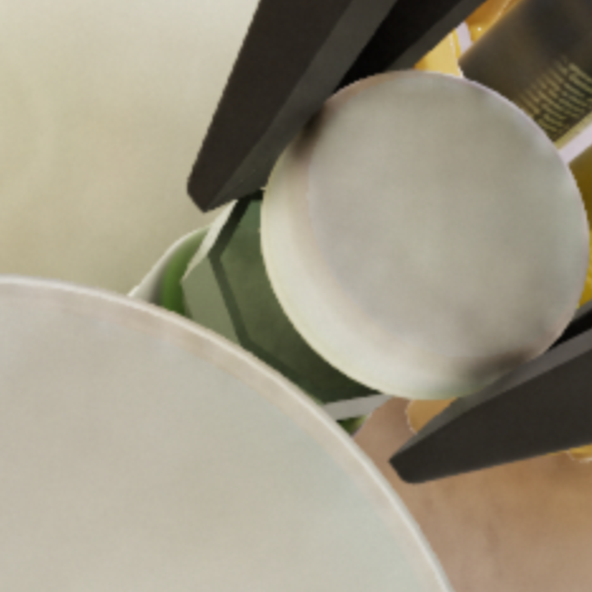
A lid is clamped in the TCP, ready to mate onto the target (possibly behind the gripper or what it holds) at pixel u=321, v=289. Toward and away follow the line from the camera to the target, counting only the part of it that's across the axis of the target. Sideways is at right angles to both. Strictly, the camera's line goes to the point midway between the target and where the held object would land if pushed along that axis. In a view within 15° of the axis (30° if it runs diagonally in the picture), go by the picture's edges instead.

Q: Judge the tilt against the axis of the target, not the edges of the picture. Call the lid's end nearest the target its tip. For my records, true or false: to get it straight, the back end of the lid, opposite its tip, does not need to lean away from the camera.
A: False
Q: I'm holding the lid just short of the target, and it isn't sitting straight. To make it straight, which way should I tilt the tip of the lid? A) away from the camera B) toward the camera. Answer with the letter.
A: B
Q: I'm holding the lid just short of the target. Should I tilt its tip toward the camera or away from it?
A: Toward the camera.
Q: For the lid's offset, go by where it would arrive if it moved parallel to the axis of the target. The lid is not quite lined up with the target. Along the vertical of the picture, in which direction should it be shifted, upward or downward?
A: Upward
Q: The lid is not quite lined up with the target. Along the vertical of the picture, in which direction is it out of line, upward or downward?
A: Downward
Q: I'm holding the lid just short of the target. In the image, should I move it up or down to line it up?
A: up
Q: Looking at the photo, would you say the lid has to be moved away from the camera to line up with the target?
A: No
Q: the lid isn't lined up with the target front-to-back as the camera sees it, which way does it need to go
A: forward, toward the camera
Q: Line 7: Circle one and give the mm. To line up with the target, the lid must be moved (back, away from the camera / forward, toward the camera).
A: Forward, toward the camera, 1.5 mm
